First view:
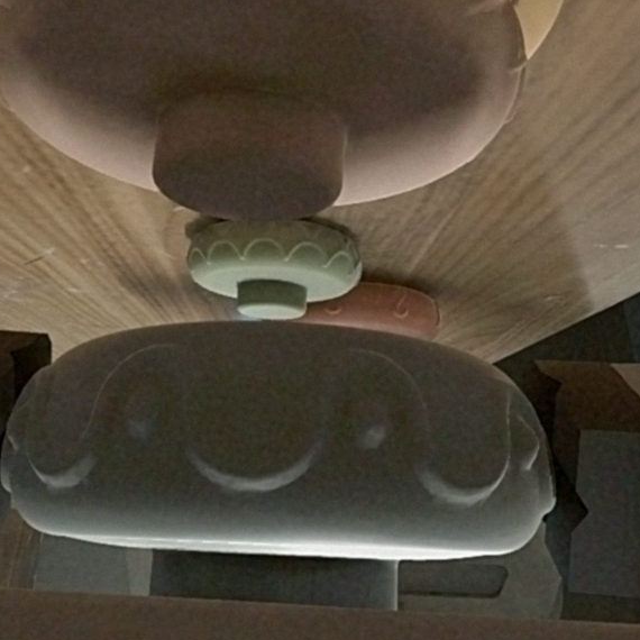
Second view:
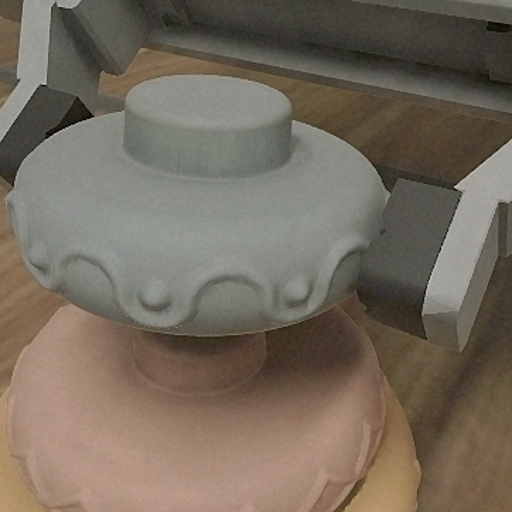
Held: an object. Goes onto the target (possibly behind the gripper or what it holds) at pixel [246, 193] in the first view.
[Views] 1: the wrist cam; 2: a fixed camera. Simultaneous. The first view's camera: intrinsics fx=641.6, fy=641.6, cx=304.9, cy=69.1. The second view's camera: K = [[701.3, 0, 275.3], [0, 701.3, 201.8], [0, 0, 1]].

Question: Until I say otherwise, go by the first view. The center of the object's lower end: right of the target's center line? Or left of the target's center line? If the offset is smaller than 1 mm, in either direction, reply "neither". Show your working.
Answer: Leading end at (284, 375), target at (246, 193)
Gap along the axis ≈ 21.2 mm
Pushed straight on, it lands at (293, 213)
Its miss has a component of 47.9 px right
Scale that way ≈ 7.16 px/mm
Offset = 47.9 / 7.16 = 6.7 mm
So: Right

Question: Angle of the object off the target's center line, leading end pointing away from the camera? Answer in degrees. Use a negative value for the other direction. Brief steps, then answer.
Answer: If it were straight, the object would be seen about 84° from end-on
It's seen about 79° from end-on
Its rear end leans 84 - 79 = 5° closer to the camera, so its leading end points farther from the camera
So: 5

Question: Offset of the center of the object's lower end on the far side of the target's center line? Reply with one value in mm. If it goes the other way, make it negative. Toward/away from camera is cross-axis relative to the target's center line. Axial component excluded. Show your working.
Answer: The first view: leading end at (284, 375), target at (246, 193)
The second view: leading end at (203, 246), target at (199, 312)
Let g be the gap along the axis, d the offset away from the first view's camera, and s the offset to the right in the first view
s ≈ 6.7 mm
In the first view it looks 22.2 mm out along the axis: 0.94 g + 0.35 d - 0.01 s = 22.2
In the second view it looks 11.1 mm out along the axis: 0.79 g - 0.48 d - 0.38 s = 11.1
Solving: g = 21.3 mm, d = 6.5 mm
So: 6.5
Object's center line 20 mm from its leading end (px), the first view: (274, 575)
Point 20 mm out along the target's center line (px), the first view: (231, 353)
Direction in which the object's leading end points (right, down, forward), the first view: [0.04, -0.80, 0.60]
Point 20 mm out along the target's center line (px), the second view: (197, 225)
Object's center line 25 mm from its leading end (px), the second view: (209, 105)
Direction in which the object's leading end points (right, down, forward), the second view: [-0.08, 0.91, 0.41]
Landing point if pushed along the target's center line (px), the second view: (205, 344)
